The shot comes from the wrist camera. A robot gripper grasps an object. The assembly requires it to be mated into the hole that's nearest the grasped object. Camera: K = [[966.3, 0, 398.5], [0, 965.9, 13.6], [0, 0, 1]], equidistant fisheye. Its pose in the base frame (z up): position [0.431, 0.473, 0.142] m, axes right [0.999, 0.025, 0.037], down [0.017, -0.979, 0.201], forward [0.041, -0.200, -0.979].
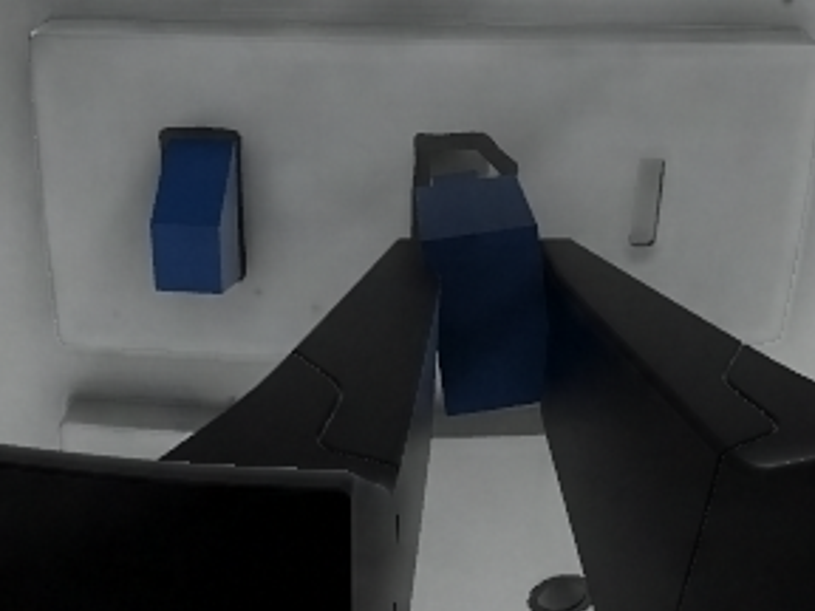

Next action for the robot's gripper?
Swing the object's back end 3 degrees away from the camera, pivoting on its leading end. Move the object 2.7 mm away from the camera. Then push it straight in.
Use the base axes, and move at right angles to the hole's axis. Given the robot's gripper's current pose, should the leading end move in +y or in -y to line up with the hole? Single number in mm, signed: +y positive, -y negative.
-2.5
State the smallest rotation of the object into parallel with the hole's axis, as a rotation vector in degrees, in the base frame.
[3, 1, 0]
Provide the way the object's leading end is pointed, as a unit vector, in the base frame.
[0.02, -0.05, -1.00]
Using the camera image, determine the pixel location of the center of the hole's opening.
(463,209)
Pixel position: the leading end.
(467,231)
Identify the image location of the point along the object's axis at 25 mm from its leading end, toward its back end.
(488,317)
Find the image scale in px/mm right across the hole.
7.0
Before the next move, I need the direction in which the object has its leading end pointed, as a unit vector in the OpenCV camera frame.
[-0.02, -0.15, 0.99]
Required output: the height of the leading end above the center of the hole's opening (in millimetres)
13.3 mm
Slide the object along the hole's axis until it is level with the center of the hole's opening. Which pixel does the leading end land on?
(458,193)
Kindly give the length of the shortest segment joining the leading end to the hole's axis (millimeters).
2.7 mm
